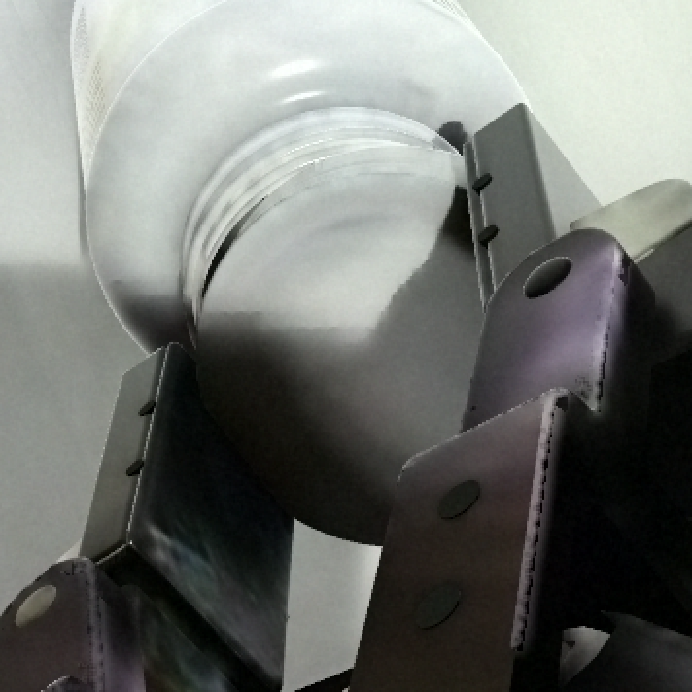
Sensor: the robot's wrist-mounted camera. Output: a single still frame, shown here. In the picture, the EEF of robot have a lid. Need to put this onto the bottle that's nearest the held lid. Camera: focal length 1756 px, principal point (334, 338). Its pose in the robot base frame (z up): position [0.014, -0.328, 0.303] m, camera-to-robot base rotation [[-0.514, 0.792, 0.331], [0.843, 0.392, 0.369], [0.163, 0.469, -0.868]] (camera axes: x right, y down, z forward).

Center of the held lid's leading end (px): (401, 332)
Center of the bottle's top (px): (358, 310)
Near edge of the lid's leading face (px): (343, 152)
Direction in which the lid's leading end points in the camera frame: [0.15, -0.31, 0.94]
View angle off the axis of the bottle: 29°
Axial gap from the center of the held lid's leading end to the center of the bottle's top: 7 mm
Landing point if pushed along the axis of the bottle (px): (389, 302)
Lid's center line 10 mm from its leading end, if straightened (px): (421, 379)

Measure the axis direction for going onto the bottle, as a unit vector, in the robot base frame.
[0.00, 0.00, -1.00]

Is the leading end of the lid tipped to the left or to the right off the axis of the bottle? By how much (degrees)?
13° right

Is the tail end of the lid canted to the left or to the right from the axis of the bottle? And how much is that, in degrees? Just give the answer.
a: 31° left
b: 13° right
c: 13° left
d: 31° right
c

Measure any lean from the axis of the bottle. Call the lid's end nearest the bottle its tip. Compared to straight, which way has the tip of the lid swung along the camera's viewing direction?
Away from the camera

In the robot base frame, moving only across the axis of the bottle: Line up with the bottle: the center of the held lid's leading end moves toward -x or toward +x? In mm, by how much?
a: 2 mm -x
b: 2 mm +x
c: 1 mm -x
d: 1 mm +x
b

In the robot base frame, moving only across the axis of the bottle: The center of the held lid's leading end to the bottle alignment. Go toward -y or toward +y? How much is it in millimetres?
2 mm -y

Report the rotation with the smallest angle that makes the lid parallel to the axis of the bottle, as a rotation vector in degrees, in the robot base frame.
[-20, -1, 0]

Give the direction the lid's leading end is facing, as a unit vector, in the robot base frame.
[-0.01, 0.35, -0.94]
